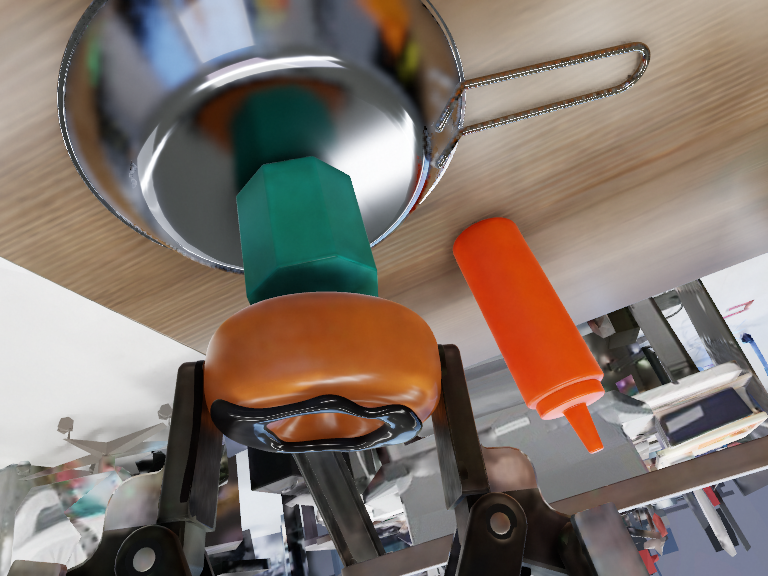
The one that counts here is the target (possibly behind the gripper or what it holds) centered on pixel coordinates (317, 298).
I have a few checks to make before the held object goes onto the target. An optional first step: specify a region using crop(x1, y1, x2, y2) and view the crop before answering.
crop(160, 210, 460, 510)
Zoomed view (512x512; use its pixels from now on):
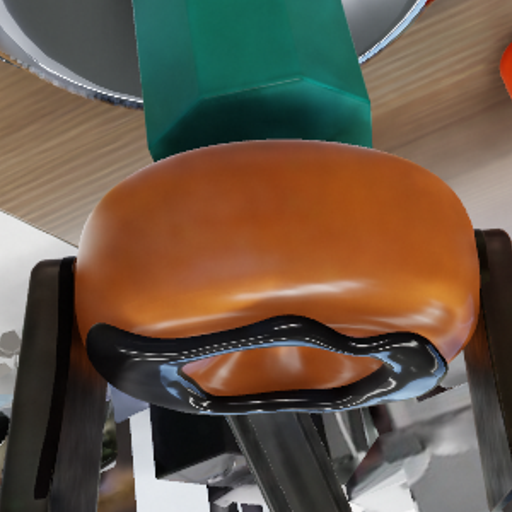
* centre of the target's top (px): (268, 151)
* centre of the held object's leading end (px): (279, 216)
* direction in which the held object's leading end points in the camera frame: [-0.10, -0.84, 0.53]
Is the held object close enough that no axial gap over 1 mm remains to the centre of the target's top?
no
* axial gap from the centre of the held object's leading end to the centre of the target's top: 12.7 mm
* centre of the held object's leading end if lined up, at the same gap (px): (280, 215)
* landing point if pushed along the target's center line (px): (267, 152)
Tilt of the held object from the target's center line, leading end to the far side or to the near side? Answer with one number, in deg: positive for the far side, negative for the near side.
-0.7
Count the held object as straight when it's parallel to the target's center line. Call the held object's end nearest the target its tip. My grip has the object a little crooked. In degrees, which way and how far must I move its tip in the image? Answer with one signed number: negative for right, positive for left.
8.1°
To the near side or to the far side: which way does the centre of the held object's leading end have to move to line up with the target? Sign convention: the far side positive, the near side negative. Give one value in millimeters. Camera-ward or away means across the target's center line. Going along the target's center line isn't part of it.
-0.2
